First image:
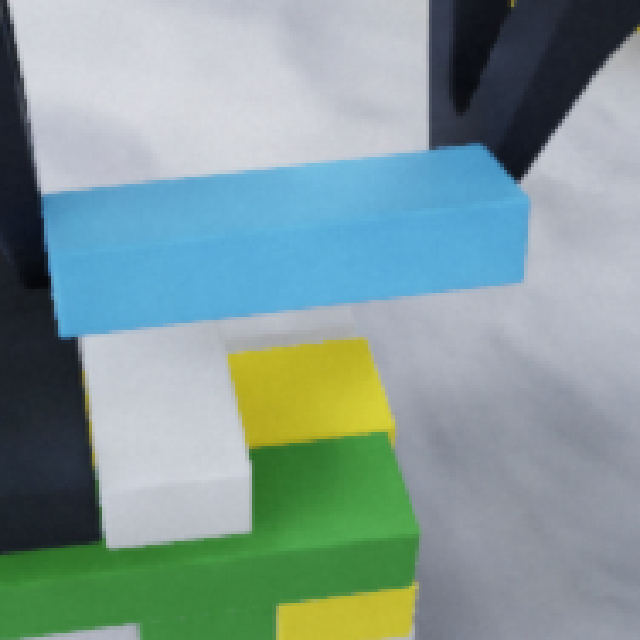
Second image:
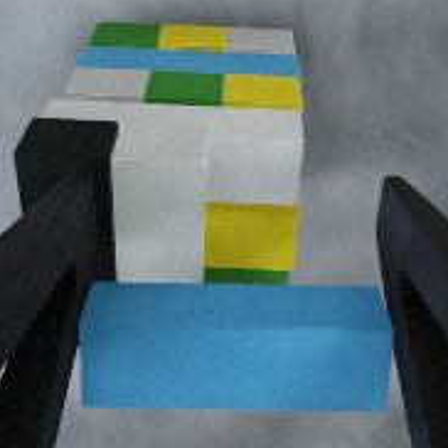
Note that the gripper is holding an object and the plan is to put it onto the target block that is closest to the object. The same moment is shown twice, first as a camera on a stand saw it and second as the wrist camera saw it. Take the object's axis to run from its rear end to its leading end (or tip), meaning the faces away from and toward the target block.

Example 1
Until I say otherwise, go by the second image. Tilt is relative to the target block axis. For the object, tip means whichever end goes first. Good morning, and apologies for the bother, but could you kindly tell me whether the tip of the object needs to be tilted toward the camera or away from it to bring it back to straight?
Toward

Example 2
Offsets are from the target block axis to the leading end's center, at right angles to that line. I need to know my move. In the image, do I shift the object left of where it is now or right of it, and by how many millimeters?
Right of it, 2.9 mm

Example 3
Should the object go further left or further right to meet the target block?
right
